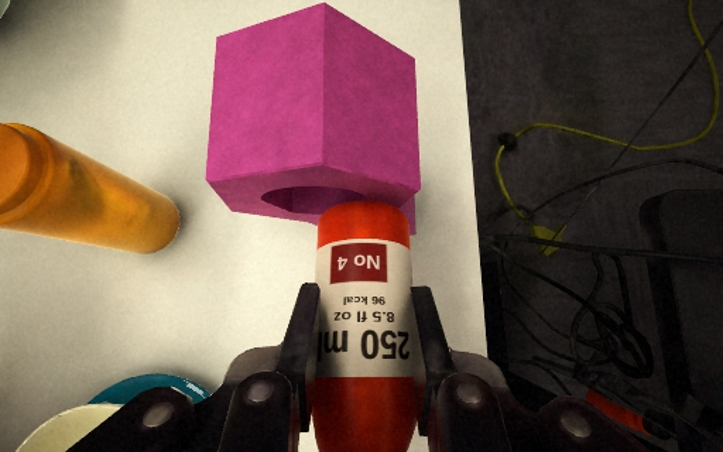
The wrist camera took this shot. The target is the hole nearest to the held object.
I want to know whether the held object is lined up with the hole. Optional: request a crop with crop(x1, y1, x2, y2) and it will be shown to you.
crop(160, 72, 540, 452)
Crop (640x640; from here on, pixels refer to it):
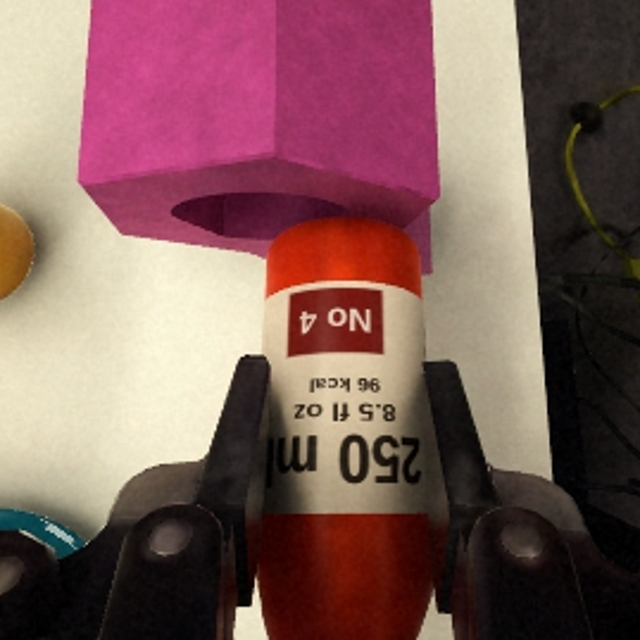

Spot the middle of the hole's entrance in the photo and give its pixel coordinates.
[263, 219]

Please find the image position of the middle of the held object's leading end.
[342, 244]

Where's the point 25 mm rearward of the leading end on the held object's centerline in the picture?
[343, 358]

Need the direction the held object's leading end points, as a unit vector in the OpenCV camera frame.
[-0.01, -0.92, 0.40]

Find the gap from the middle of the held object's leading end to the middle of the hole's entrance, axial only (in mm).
4.2

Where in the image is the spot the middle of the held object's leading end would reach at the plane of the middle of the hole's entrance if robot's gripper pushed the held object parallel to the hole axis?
[342, 226]

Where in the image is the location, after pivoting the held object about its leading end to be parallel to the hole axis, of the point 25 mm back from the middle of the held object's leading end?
[344, 362]

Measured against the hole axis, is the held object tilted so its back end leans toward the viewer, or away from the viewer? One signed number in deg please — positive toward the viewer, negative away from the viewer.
12

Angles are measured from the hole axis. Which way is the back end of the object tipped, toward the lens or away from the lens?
Toward the lens

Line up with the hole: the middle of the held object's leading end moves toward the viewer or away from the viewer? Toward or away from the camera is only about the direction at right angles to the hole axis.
toward

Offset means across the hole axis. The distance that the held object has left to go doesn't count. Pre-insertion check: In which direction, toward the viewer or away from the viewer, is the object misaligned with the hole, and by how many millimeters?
Away from the viewer, 5.4 mm

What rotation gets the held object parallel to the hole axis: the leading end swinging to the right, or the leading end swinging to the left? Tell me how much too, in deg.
1° left

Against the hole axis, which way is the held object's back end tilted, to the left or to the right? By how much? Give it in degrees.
1° left
